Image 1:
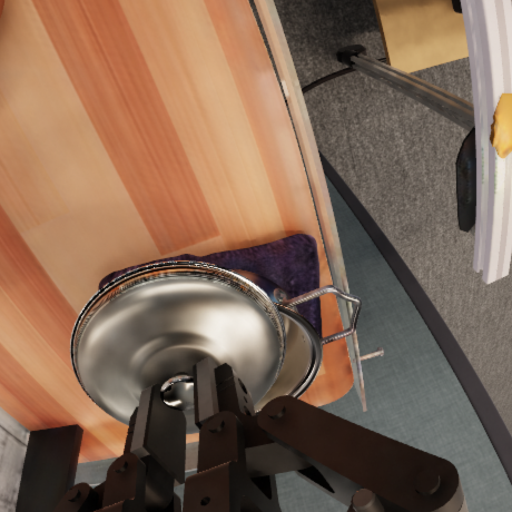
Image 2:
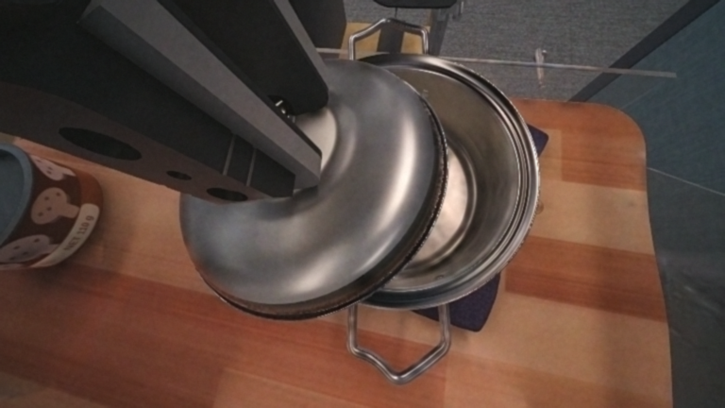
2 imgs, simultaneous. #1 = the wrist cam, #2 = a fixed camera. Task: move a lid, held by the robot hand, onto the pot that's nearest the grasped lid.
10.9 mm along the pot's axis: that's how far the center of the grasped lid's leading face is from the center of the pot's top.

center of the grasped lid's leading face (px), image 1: [179, 359]
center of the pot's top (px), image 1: [220, 372]
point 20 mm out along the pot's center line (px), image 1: [225, 406]
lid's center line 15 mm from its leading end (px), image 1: [181, 382]
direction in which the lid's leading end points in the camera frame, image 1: [-0.10, -0.37, 0.92]
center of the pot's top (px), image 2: [393, 165]
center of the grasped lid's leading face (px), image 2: [302, 167]
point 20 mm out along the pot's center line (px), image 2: [395, 137]
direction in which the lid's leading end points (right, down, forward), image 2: [0.23, 0.35, 0.91]
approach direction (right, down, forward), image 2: [0.09, 0.23, 0.97]
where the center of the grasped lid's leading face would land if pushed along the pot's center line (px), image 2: [312, 178]
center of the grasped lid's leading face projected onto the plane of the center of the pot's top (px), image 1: [178, 340]

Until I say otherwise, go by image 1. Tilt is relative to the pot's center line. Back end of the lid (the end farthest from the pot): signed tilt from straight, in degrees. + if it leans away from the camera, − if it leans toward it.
-11°

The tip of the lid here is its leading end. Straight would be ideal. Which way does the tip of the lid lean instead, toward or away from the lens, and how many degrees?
Away from the lens, 11°

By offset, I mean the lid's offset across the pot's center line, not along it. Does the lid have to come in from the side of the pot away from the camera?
No

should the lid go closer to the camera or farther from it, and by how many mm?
farther from the camera, 24.8 mm
